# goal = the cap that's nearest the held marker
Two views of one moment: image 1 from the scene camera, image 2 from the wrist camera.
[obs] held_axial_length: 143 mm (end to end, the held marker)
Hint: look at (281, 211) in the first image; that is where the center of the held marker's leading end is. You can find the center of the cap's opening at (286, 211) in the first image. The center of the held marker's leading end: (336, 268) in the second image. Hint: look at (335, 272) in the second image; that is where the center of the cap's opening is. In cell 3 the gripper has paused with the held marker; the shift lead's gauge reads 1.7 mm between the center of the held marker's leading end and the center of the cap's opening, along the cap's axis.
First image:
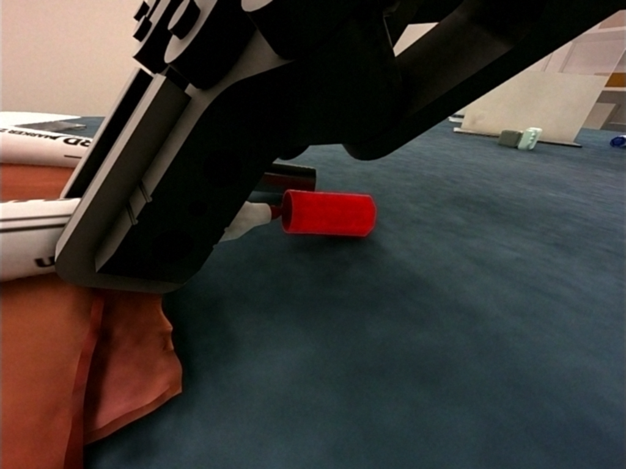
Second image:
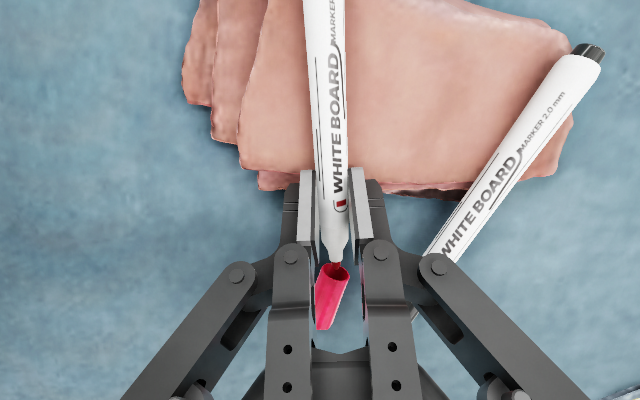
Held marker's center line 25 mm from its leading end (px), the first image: (204, 220)
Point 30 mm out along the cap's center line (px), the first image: (187, 205)
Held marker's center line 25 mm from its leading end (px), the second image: (334, 224)
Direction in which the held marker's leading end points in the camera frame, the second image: [0.06, 0.92, 0.38]
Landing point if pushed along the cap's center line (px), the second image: (335, 271)
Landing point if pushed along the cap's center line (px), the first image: (286, 212)
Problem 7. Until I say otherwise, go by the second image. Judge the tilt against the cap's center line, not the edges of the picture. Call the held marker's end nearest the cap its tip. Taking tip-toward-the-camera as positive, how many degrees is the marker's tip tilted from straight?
-6 degrees
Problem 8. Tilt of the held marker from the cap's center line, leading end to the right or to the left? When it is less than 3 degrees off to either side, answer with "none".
Right
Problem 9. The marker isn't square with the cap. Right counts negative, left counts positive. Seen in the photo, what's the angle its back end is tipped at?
20°
